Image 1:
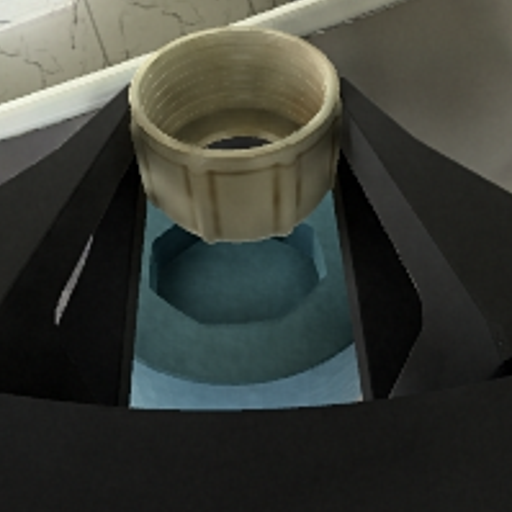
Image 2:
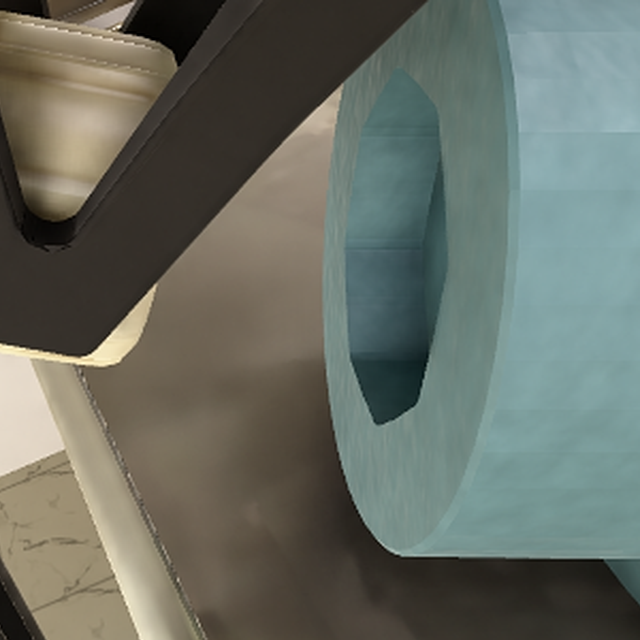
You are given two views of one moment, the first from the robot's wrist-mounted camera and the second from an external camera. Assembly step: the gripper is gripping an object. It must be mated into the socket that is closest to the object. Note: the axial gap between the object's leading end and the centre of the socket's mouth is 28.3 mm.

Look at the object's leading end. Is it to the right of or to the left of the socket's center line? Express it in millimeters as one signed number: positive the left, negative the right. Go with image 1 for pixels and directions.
-2.4
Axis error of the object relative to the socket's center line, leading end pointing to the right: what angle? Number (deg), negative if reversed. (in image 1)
+1
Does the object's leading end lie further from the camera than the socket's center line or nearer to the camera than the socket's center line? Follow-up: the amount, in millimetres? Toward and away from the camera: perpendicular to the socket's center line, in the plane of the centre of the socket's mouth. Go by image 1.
4.2 mm nearer
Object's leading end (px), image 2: (154, 213)
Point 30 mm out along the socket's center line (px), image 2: (139, 253)
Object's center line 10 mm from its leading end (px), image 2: (73, 200)
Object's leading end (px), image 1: (240, 176)
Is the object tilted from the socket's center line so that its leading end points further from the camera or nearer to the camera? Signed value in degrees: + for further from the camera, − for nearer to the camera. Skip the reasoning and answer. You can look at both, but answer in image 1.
+11
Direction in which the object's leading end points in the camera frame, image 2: [0.99, 0.15, 0.08]
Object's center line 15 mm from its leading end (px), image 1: (236, 123)
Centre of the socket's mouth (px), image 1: (235, 258)
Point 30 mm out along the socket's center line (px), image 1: (227, 158)
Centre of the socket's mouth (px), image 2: (386, 252)
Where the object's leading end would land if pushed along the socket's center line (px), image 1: (246, 270)
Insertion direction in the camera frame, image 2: [1.00, 0.00, -0.04]
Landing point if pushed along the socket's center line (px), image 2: (387, 212)
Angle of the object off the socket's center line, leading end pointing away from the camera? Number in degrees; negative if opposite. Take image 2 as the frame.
+5
